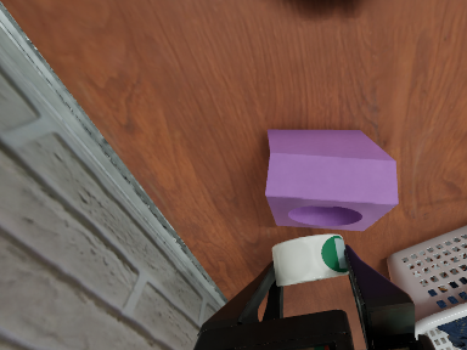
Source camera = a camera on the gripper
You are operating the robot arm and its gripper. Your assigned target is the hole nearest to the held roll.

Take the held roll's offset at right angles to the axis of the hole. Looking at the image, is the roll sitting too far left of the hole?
Yes

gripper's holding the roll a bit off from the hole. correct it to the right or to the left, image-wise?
to the right

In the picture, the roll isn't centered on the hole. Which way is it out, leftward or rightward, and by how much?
Leftward, 12.3 mm

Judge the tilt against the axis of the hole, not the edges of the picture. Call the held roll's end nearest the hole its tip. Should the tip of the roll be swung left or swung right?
It should be swung right.

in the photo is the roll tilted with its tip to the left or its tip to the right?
left

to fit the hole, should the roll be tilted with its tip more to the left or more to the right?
right
